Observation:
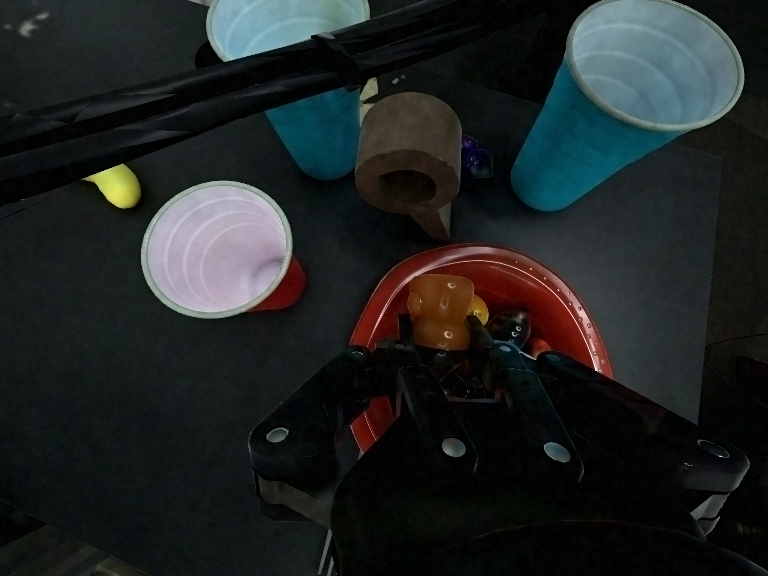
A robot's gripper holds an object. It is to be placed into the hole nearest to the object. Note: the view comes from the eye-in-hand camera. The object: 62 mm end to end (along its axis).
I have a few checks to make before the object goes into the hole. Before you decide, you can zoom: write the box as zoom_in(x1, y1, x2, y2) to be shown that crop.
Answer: zoom_in(300, 90, 670, 460)
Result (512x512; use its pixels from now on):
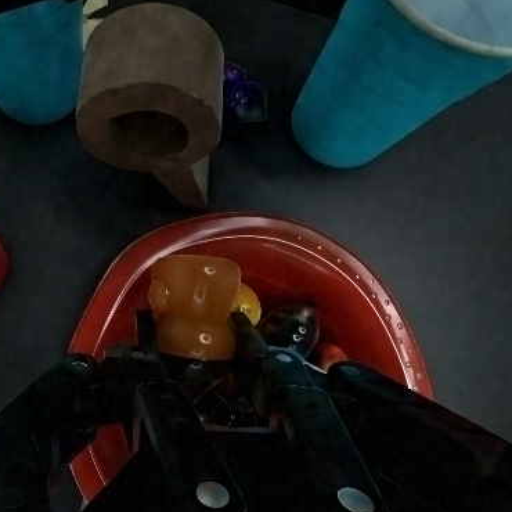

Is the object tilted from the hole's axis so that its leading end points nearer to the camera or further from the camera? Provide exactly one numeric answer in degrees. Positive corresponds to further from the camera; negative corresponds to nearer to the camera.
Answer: -12.4

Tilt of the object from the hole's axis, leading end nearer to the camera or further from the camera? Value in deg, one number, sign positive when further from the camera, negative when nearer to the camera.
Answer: -12.4

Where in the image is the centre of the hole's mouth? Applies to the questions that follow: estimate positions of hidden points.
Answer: (146, 136)

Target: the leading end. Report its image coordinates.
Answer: (194, 256)

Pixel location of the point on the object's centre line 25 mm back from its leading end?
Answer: (191, 316)

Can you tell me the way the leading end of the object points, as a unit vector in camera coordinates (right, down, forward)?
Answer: [0.06, -1.00, 0.03]

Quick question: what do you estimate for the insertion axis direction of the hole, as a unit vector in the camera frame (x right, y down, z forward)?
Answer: [0.09, -0.97, 0.24]

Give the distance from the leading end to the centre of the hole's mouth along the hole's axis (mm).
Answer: 58.0

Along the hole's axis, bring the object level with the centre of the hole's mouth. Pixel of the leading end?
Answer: (200, 135)

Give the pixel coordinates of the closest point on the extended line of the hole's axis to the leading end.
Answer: (136, 254)

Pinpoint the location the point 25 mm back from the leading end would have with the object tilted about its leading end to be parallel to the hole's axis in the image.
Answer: (192, 315)
